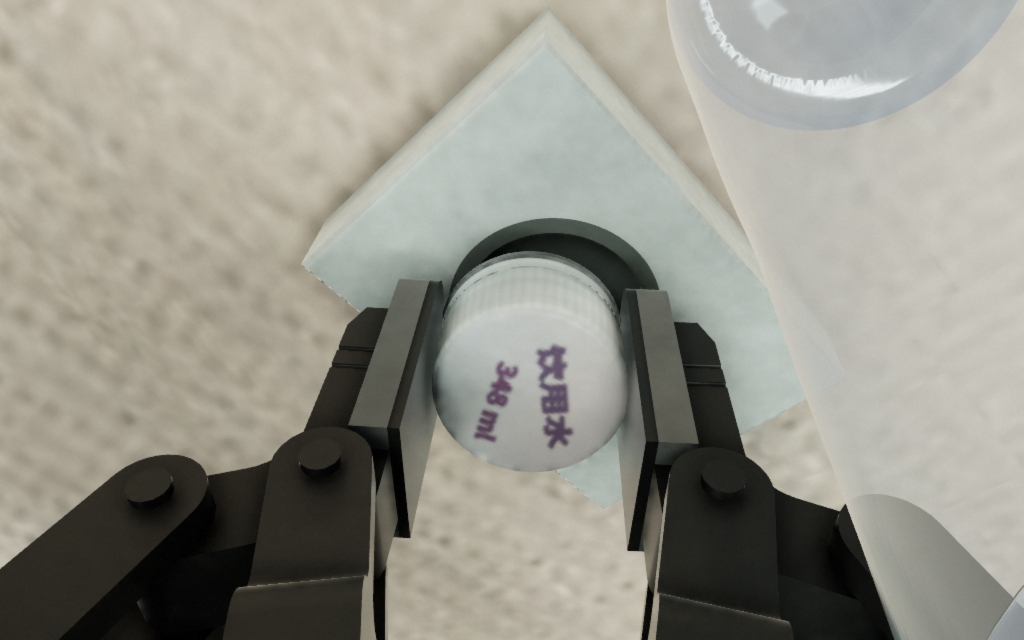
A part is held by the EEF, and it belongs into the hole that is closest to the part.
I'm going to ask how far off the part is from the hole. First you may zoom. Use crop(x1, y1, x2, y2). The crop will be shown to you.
crop(310, 150, 760, 600)
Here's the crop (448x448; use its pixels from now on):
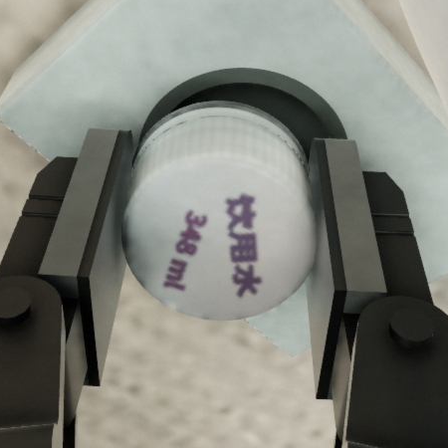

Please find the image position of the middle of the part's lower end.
(219,184)

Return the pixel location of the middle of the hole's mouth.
(243,161)

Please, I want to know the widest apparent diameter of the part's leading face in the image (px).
180

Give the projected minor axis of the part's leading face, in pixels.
159

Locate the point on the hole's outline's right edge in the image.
(333,168)

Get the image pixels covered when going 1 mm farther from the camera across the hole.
4.4

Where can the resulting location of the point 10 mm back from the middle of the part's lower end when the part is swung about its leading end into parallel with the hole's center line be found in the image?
(216,221)

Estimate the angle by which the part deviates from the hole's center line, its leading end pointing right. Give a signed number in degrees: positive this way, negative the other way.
-1

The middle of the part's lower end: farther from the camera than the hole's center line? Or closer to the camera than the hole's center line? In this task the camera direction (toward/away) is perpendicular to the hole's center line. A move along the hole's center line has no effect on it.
closer

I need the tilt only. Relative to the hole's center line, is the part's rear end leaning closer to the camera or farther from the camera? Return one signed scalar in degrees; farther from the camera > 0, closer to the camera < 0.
-9

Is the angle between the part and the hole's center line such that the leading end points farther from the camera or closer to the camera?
farther
